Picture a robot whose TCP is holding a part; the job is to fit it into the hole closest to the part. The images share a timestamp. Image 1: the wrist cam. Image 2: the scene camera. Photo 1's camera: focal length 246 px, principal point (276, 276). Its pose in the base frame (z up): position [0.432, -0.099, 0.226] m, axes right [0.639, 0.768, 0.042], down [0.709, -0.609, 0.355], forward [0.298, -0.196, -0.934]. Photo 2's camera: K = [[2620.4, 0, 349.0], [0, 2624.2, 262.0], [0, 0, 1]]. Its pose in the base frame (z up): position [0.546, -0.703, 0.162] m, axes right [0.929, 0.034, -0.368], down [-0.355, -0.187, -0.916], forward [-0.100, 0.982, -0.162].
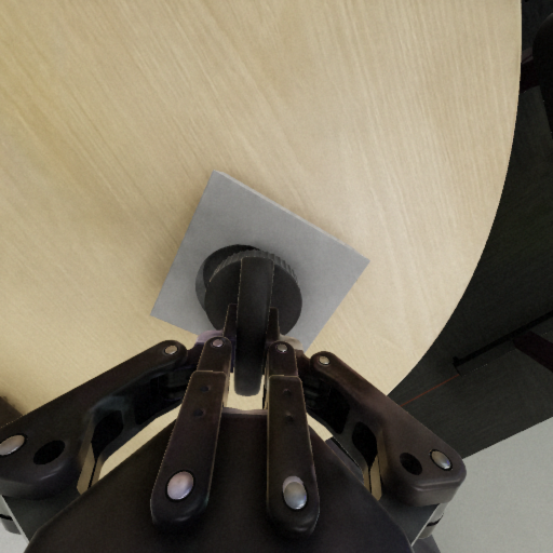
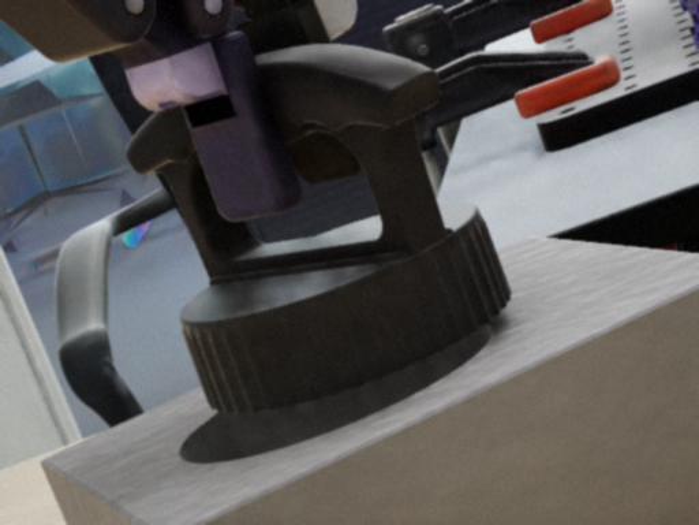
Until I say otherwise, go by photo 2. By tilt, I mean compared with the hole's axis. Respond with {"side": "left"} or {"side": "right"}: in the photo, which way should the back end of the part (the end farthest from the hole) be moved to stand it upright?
{"side": "left"}

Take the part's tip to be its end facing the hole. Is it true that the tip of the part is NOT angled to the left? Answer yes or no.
no

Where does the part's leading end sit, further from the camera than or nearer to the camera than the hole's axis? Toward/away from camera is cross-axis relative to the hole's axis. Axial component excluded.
Further

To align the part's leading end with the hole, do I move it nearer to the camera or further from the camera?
Nearer

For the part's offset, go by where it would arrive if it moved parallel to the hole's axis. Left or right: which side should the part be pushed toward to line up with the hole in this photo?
left

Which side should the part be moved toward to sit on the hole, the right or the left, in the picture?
left

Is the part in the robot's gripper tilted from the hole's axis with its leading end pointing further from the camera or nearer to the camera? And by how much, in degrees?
Further, 1°

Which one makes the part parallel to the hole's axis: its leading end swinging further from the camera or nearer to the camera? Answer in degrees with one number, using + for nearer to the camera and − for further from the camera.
1
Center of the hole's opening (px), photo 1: (241, 289)
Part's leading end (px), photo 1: (254, 292)
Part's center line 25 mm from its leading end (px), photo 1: (253, 308)
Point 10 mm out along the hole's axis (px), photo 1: (240, 294)
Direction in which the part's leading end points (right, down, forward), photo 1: [-0.05, -0.39, 0.92]
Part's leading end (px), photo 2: (359, 348)
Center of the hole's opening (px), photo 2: (334, 390)
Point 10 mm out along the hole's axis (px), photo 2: (316, 347)
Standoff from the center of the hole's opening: 5.0 mm
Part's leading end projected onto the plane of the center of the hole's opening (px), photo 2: (368, 369)
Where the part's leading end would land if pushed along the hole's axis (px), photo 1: (255, 289)
